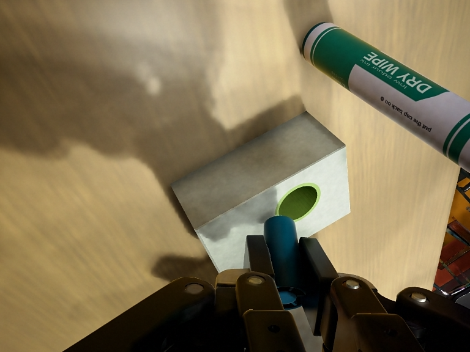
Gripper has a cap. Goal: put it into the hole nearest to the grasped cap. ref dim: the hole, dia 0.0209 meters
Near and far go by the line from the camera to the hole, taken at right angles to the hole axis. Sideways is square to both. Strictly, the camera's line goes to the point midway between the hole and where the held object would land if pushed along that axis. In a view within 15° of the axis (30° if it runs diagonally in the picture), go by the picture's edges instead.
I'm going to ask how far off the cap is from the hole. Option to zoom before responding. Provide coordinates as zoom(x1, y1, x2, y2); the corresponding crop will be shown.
zoom(160, 100, 380, 320)
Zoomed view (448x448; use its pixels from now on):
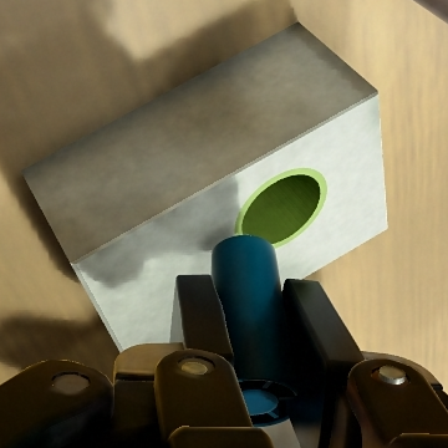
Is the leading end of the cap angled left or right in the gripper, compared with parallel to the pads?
Right
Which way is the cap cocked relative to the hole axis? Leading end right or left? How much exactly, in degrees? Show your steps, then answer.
Leading end at (243, 254)
30 mm back along its center line: (251, 378)
If it were straight, that would be at (323, 359)
The difference has a component of 67.1 px left
At about 5.25 px/mm, that's 67.1 / 5.25 = 12.8 mm
Its back end leans asin(12.8 / 30) = 25° that way, so its leading end points right
Final answer: 25° right
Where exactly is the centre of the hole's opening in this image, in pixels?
(281, 211)
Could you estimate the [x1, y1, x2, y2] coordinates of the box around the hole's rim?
[241, 174, 320, 245]
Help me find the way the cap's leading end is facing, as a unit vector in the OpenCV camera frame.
[0.03, -0.70, 0.72]
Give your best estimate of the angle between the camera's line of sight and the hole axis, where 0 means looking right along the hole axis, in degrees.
55
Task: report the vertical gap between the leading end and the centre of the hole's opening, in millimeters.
7.5
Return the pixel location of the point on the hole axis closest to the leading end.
(300, 232)
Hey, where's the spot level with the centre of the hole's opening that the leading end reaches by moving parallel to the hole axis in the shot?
(226, 231)
